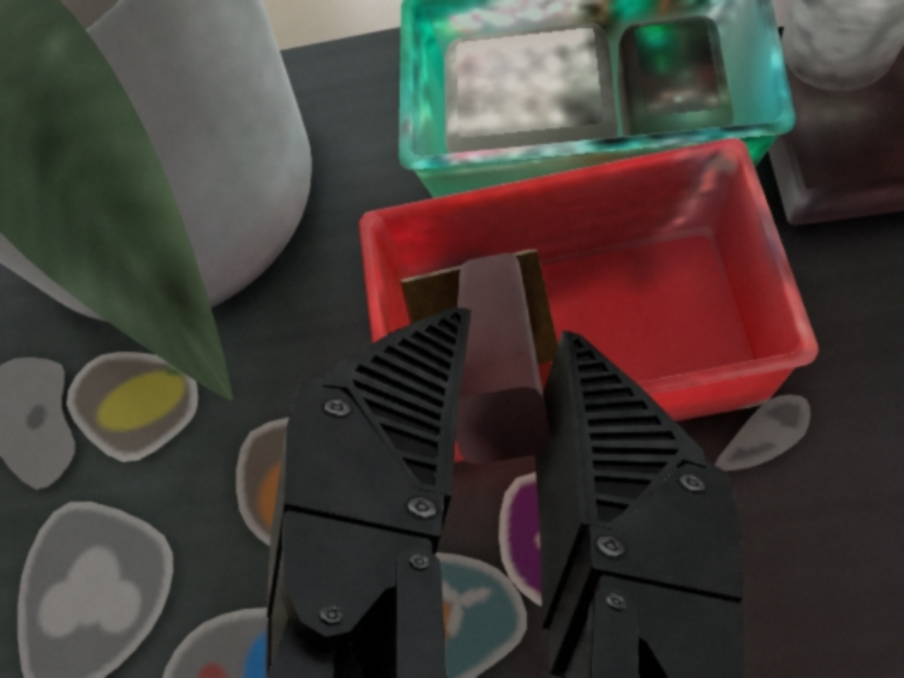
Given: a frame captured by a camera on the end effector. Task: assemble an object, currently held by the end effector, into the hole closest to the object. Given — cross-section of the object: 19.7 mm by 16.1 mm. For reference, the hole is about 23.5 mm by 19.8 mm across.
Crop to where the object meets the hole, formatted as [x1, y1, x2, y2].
[310, 140, 570, 400]
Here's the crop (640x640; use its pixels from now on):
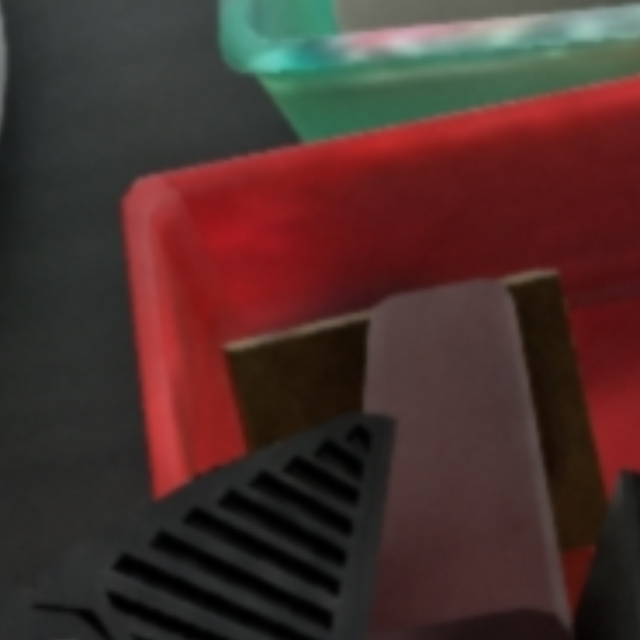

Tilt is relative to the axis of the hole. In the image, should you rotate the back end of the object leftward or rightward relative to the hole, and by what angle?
Rightward, 7°

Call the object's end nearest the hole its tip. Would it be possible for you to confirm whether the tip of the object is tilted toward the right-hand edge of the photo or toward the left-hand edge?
It is tilted toward the right-hand edge.

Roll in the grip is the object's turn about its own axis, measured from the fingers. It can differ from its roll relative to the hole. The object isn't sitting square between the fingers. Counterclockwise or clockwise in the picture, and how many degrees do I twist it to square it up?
Clockwise, 24°

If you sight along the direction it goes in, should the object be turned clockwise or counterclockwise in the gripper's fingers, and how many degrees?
Clockwise, 24 degrees

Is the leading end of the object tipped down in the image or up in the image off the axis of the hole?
Up

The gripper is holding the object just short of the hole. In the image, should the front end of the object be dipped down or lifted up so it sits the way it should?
down

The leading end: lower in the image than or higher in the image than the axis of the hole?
Higher

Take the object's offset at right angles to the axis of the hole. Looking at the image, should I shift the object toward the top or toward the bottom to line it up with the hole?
Shift it toward the bottom of the image.
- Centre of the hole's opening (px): (466, 431)
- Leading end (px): (446, 344)
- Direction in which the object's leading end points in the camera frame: [0.03, -0.34, 0.94]

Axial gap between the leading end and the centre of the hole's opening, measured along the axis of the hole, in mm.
Unclear from nearly end-on: about 0 to 27 mm. A side view would settle it.
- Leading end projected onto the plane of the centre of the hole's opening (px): (441, 343)
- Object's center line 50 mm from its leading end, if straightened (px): (514, 359)
